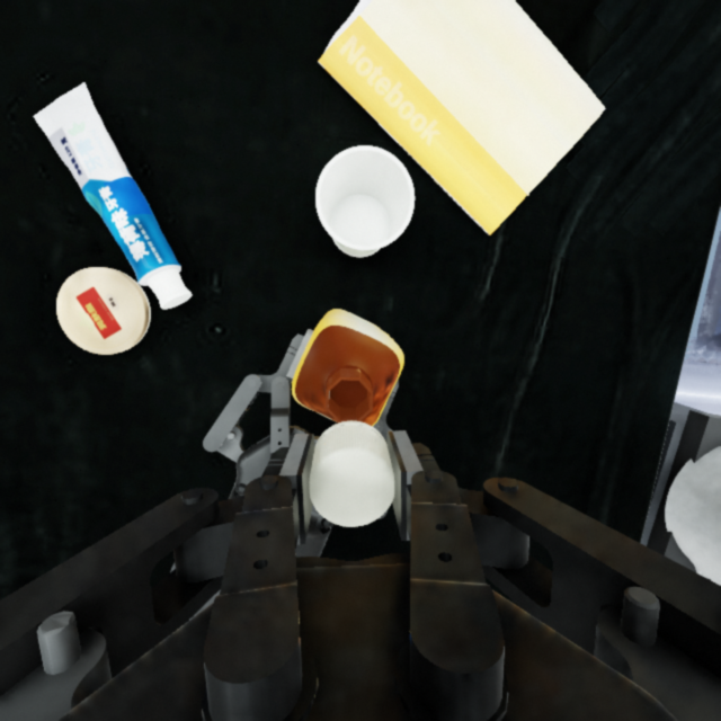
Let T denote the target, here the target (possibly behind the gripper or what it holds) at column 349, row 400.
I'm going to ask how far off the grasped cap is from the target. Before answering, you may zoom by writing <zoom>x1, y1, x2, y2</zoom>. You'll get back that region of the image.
<zoom>220, 340, 410, 530</zoom>
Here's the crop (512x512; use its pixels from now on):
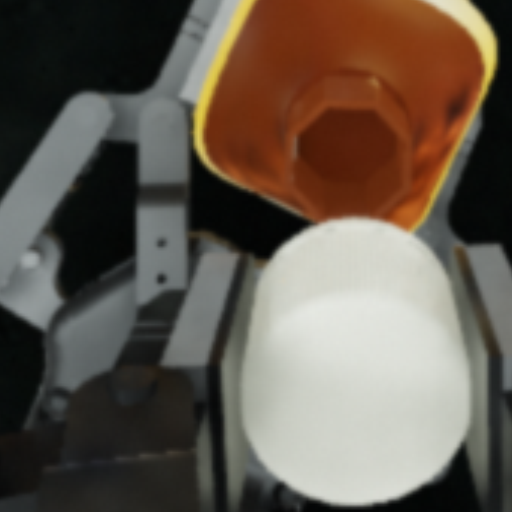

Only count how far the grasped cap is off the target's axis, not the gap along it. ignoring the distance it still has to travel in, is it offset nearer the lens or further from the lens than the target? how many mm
further from the lens, 13.8 mm

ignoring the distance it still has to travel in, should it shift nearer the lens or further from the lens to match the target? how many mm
nearer the lens, 13.8 mm

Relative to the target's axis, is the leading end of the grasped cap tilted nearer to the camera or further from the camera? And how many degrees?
Nearer, 2.3 degrees
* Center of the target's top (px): [348, 163]
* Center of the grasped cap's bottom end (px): [353, 313]
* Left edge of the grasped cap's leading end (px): [253, 318]
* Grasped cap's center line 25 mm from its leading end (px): [357, 402]
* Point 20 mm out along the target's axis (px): [349, 197]
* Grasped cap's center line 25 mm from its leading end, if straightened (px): [357, 394]
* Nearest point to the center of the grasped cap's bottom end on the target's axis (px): [350, 221]
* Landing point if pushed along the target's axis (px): [351, 241]
